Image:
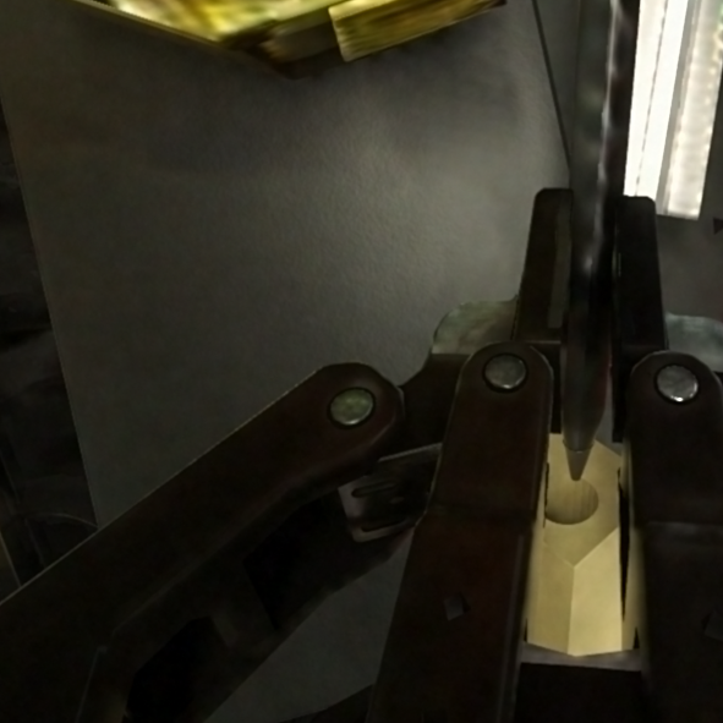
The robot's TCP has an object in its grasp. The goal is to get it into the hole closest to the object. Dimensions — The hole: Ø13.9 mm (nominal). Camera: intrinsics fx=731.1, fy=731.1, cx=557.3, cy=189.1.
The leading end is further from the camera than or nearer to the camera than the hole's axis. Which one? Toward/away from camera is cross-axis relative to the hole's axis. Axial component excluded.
further
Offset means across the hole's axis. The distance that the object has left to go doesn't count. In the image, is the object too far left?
No
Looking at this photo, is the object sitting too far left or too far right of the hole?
It's sitting too far right.
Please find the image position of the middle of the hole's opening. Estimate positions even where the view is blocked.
(565,498)
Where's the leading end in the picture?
(575,477)
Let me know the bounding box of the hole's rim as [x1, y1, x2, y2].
[532, 474, 598, 524]
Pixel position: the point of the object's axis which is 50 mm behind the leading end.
(590,270)
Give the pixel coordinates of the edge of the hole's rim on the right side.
(598,501)
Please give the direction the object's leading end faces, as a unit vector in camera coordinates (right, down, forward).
[-0.05, 0.92, 0.39]
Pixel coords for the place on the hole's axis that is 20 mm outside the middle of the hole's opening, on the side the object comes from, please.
(571,421)
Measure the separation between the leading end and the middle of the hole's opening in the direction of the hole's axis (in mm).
3 mm
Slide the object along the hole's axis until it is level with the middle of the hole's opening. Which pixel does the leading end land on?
(574,488)
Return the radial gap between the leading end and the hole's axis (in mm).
4 mm
